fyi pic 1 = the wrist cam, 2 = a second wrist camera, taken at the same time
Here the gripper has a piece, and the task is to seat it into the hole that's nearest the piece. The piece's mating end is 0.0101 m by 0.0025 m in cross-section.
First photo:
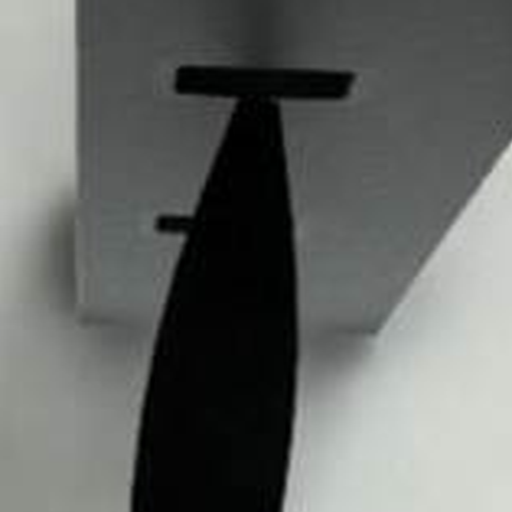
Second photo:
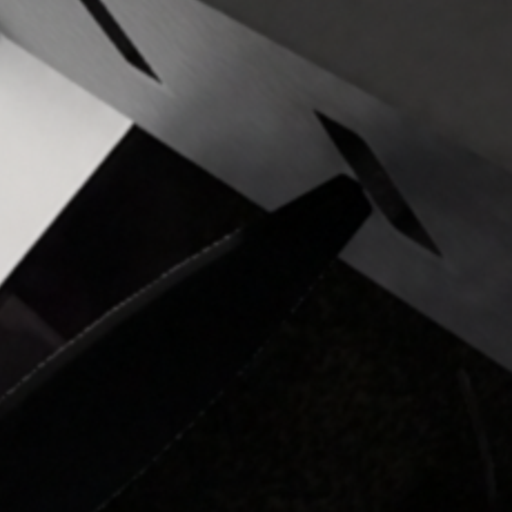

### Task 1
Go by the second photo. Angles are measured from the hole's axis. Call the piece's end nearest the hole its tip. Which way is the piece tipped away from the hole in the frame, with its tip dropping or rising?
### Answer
dropping
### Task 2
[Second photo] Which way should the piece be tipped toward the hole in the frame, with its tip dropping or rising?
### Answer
rising
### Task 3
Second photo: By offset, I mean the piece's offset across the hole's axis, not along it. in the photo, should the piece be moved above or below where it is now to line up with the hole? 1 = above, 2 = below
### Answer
2
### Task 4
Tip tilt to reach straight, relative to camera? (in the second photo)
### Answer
3° toward the camera.
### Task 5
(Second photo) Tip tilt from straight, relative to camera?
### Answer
3° away from the camera.
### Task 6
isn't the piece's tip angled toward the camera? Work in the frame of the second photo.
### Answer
no
